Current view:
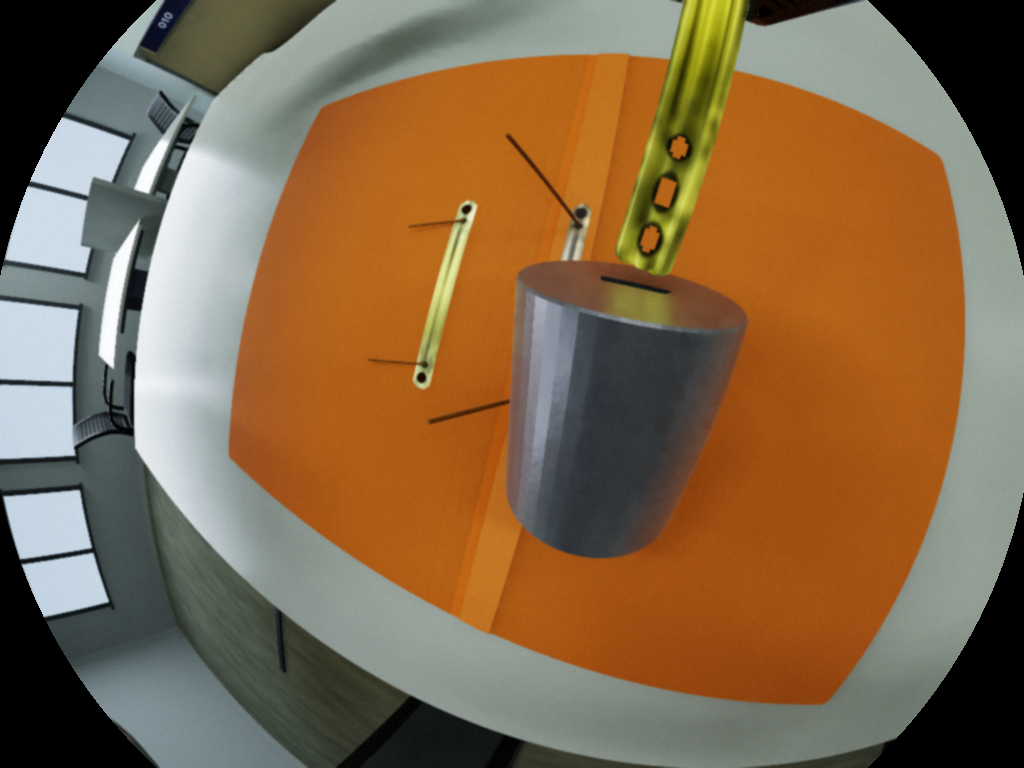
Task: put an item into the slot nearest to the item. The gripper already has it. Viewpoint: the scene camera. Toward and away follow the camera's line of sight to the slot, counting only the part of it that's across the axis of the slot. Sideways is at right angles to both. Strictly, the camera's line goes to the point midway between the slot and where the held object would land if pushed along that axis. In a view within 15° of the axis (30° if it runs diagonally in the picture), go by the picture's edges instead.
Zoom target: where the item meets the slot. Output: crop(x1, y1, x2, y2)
crop(530, 0, 860, 330)
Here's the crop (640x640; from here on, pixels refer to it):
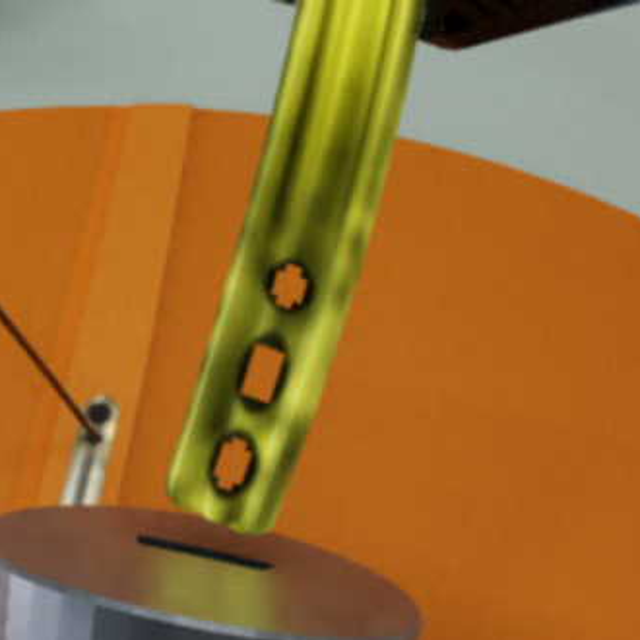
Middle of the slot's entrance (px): (203, 552)
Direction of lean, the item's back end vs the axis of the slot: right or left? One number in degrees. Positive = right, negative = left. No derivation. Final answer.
11
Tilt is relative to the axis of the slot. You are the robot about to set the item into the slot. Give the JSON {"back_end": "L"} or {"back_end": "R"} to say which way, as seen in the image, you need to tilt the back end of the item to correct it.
{"back_end": "L"}
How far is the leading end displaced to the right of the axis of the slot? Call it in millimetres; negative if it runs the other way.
0
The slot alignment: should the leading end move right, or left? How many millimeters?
0 mm
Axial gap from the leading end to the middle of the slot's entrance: 4 mm
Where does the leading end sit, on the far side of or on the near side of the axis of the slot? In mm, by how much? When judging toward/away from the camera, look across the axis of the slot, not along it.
Far side, 2 mm
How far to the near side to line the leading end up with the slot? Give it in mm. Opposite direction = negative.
2
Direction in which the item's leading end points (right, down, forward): [-0.21, 0.79, 0.57]
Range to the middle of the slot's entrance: 8.1 cm
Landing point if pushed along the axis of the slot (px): (207, 549)
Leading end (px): (212, 520)
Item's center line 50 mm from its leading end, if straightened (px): (248, 104)
